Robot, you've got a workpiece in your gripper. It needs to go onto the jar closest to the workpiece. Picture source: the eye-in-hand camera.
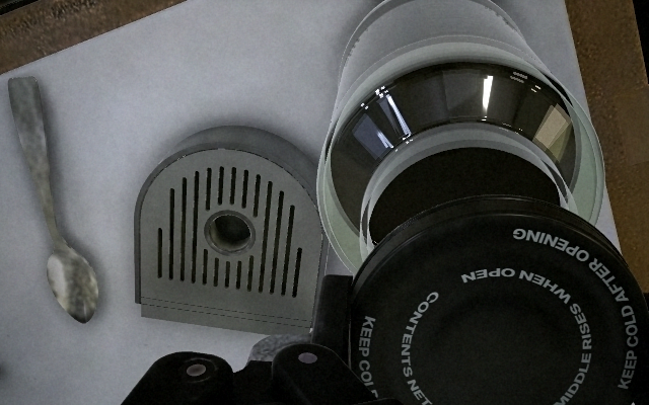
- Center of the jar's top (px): [467, 241]
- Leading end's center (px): [488, 332]
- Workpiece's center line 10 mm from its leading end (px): [496, 355]
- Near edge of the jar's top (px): [446, 141]
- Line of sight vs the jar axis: 29°
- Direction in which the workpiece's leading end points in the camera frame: [0.06, -0.32, 0.94]
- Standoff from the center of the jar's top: 37.6 mm
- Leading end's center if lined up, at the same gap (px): [485, 320]
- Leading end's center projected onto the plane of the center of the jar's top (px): [470, 252]

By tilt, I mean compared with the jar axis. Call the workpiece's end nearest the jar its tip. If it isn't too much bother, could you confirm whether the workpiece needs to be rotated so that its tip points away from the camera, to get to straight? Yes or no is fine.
No

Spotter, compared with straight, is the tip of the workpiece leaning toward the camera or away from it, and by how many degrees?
Away from the camera, 6°

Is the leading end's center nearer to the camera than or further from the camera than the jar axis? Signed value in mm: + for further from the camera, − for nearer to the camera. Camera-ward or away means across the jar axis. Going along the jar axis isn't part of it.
+3.6

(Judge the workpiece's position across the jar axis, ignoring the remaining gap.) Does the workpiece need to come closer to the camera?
Yes.

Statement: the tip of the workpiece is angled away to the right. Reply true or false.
false
